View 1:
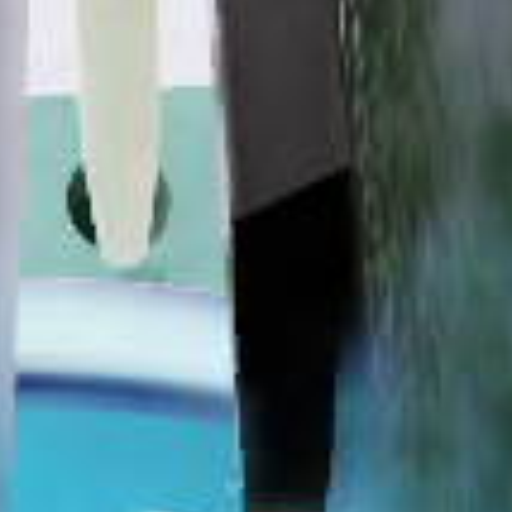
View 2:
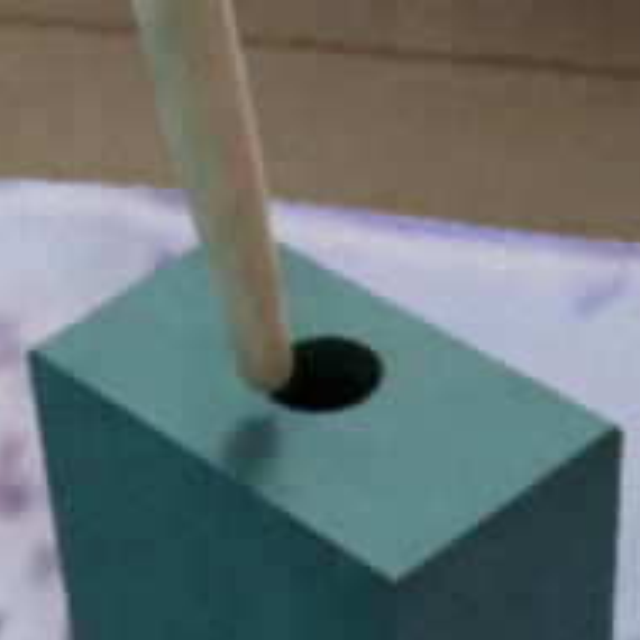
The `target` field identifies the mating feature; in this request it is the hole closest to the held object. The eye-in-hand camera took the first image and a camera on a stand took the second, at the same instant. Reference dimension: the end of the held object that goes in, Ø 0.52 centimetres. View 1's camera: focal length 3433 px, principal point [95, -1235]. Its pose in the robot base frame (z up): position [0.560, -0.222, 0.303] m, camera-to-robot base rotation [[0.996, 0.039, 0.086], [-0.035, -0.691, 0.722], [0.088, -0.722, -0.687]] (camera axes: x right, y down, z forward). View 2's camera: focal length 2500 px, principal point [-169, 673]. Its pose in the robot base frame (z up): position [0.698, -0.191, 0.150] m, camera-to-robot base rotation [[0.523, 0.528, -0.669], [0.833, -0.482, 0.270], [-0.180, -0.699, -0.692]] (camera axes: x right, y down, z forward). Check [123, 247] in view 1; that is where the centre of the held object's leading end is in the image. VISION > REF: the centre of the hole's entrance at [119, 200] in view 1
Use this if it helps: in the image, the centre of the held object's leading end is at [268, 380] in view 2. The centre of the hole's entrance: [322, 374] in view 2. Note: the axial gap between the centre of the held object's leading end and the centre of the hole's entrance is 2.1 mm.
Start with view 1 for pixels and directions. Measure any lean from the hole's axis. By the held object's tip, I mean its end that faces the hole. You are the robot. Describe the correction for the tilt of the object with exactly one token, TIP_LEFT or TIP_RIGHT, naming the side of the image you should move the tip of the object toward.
TIP_LEFT
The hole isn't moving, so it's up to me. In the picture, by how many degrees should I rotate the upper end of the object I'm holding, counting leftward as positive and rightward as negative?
-5°
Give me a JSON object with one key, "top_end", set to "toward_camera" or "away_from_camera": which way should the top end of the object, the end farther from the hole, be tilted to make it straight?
{"top_end": "away_from_camera"}
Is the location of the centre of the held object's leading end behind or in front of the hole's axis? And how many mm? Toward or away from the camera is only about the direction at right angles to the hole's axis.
4 mm in front
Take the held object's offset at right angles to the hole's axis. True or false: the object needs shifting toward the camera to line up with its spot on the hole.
False
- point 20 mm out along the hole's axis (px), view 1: [144, 82]
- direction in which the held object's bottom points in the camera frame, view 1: [0.02, 0.67, 0.74]
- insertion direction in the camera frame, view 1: [-0.09, 0.72, 0.69]
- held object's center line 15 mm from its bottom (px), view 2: [225, 195]
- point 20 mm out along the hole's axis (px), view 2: [308, 128]
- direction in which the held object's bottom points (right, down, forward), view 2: [0.29, 0.72, 0.63]
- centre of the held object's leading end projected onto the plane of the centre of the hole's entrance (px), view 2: [270, 404]
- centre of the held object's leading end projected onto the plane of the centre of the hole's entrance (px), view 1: [121, 259]
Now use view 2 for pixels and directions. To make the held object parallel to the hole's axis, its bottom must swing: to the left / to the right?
left
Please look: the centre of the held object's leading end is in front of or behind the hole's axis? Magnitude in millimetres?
3 mm in front
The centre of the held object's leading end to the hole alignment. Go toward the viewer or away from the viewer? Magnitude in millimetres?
3 mm away
